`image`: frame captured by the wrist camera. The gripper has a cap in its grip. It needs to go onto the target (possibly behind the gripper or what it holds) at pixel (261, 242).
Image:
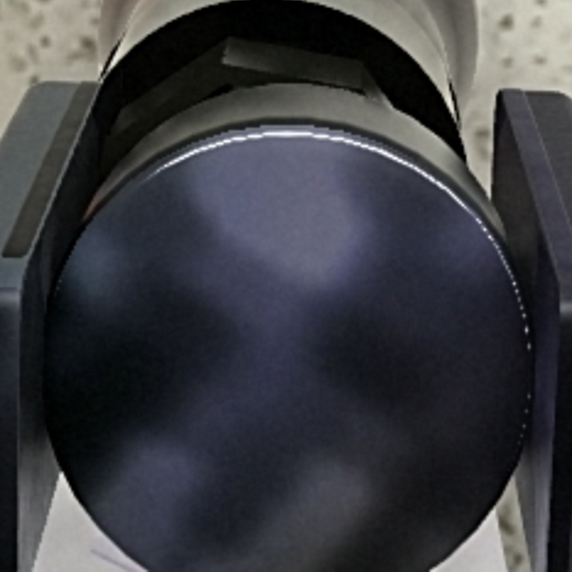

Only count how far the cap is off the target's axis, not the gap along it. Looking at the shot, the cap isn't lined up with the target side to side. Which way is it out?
Right
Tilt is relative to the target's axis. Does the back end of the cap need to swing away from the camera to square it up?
Yes
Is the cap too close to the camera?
No.
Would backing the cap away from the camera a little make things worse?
Yes
